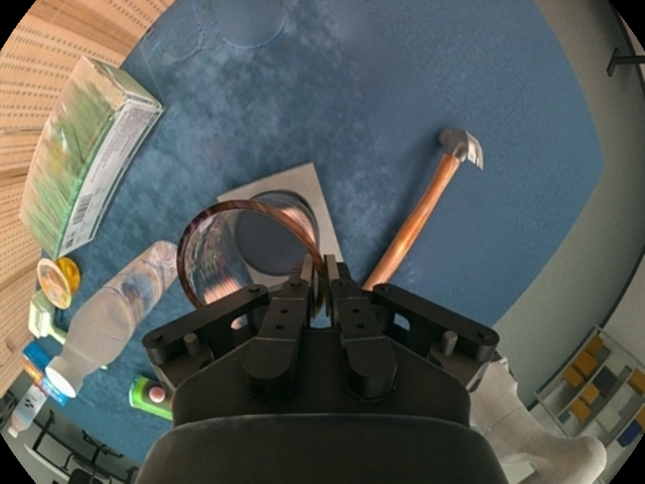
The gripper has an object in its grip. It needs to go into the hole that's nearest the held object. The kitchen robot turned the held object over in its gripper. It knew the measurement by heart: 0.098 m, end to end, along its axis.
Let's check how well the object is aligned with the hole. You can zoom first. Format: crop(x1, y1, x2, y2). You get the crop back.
crop(160, 110, 370, 320)
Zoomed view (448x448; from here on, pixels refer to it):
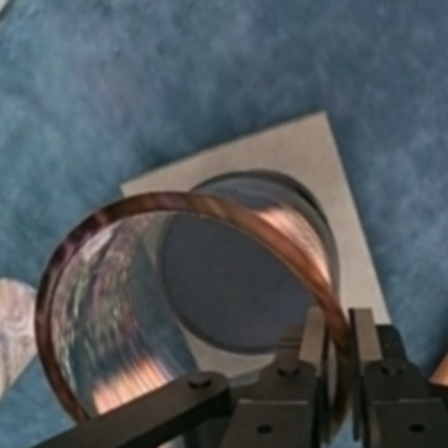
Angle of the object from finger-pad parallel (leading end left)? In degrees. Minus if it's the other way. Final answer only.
-2
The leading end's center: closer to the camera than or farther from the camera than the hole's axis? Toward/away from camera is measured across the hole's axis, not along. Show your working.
Leading end at (246, 266), hole at (257, 246)
Gap along the axis ≈ 61.4 mm
Pushed straight in, it lands at (253, 231)
Its miss has a component of 14.3 px closer to the camera
Scale that way ≈ 1.79 px/mm
Offset = 14.3 / 1.79 = 8.0 mm
Final answer: closer
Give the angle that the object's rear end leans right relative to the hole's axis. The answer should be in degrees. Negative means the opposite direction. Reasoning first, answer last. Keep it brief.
Leading end at (246, 266)
50 mm back along its center line: (219, 305)
If it were straight, that would be at (238, 310)
The difference has a component of 20.3 px left
At about 2.87 px/mm, that's 20.3 / 2.87 = 7.1 mm
Its rear end leans asin(7.1 / 50) = 8° that way, so its leading end points right
Final answer: -8
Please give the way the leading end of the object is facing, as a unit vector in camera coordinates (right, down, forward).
[0.02, -0.29, 0.96]
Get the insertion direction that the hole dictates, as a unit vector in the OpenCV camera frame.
[-0.11, -0.33, 0.94]
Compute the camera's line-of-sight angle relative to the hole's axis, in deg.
16°
